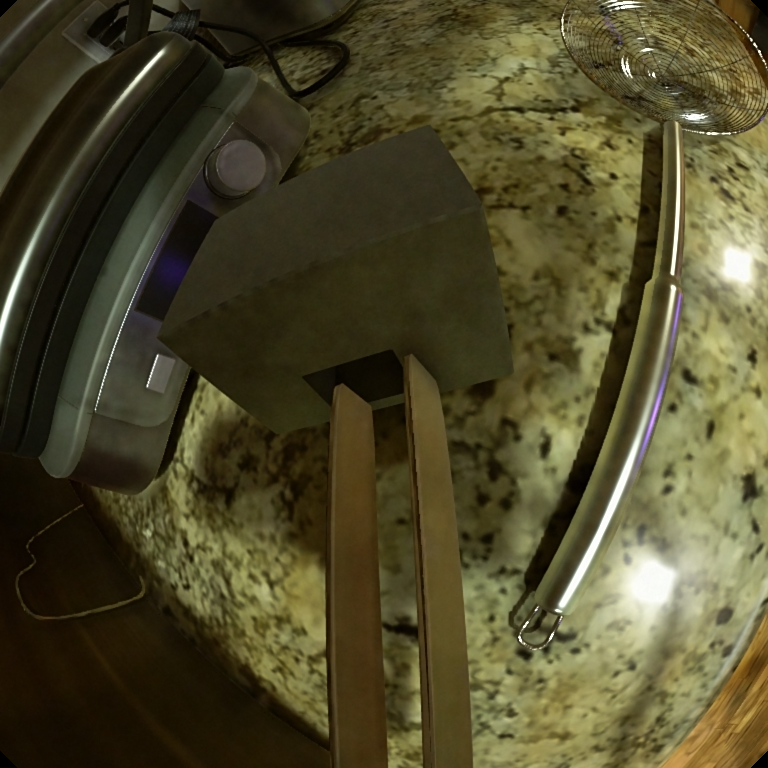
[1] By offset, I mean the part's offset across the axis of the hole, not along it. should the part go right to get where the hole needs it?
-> no
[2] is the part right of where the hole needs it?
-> yes
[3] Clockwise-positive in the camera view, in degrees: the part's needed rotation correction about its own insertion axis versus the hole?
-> 11.1°
